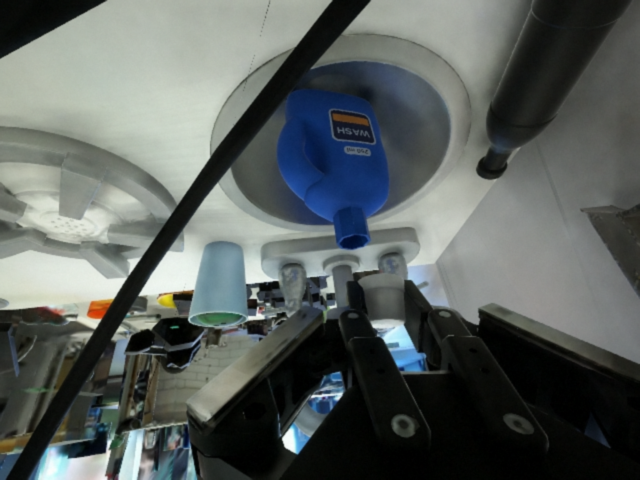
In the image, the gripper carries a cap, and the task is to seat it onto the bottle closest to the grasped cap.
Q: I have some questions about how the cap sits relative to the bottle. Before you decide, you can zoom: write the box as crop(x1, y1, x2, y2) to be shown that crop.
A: crop(320, 200, 480, 360)
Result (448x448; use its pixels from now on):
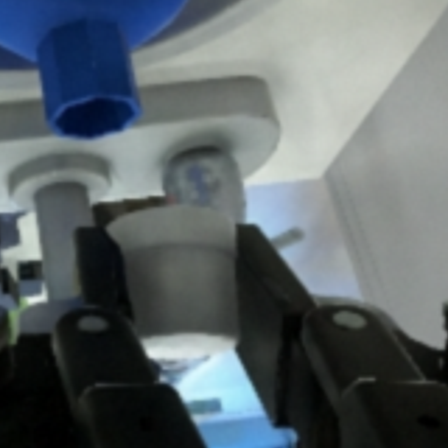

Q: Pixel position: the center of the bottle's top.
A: [94, 118]

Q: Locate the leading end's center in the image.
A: [168, 229]

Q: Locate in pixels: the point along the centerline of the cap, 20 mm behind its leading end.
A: [178, 331]

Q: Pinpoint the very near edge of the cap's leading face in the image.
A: [165, 205]

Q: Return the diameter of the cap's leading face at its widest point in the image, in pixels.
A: 131 px

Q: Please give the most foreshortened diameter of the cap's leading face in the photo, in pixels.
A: 46 px

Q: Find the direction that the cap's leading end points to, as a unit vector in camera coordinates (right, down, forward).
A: [0.00, -0.87, 0.49]

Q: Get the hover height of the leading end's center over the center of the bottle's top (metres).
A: 0.026 m

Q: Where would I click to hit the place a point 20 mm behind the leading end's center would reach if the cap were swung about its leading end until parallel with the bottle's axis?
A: [190, 330]

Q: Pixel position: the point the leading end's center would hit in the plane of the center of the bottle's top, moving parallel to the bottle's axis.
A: [144, 116]

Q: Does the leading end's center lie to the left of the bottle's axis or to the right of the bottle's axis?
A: Right

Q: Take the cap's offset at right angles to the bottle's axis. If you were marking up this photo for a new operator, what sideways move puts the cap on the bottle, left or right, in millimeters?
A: Left, 10 mm

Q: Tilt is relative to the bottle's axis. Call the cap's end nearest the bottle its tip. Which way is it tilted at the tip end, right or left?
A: right

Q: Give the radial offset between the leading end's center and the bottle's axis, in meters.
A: 0.011 m
